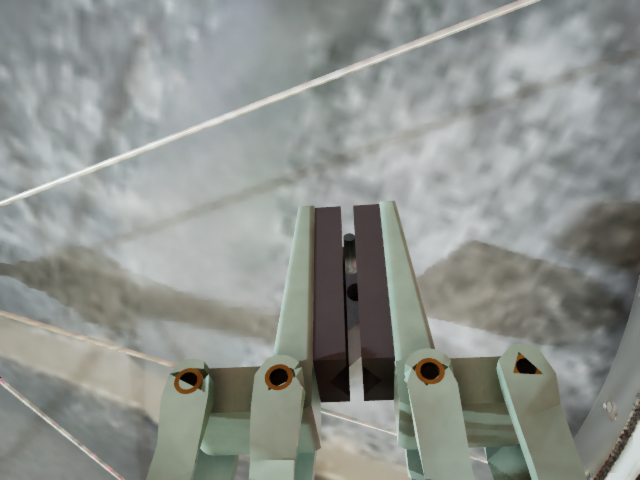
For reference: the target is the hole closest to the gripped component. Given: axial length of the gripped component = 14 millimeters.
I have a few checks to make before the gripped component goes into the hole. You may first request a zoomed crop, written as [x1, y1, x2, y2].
[310, 230, 410, 330]
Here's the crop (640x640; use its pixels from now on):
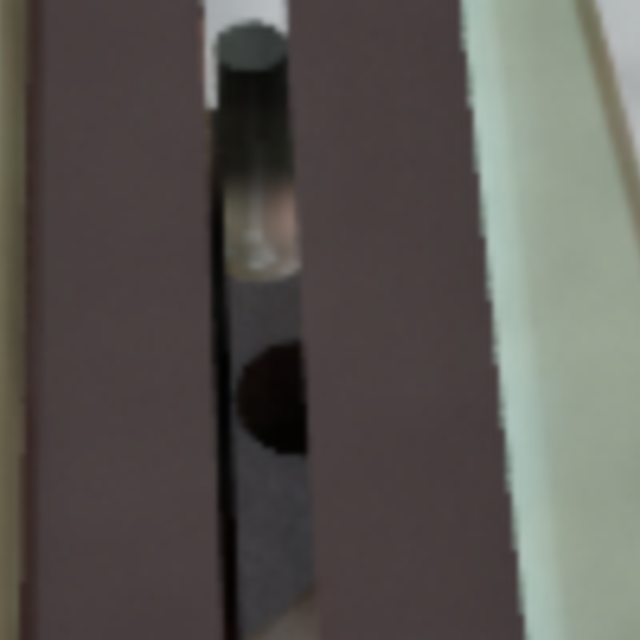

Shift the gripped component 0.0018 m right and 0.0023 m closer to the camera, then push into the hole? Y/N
No. Tilt the gripped component's tail end 12° closer to the camera, pivoting on its leading end. Then make that move, and push it straight in.

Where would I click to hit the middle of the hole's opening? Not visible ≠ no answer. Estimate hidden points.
[301, 397]

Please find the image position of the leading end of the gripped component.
[261, 248]

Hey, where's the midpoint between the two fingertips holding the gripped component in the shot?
[249, 40]

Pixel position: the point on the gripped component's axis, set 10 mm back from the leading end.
[253, 100]

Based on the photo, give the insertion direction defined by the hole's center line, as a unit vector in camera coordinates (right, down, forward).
[0.07, 0.59, 0.81]

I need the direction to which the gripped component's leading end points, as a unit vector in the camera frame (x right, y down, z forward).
[0.08, 0.74, 0.67]

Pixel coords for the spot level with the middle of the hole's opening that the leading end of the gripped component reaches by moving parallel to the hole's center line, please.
[266, 360]

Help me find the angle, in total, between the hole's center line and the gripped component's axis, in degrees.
12°
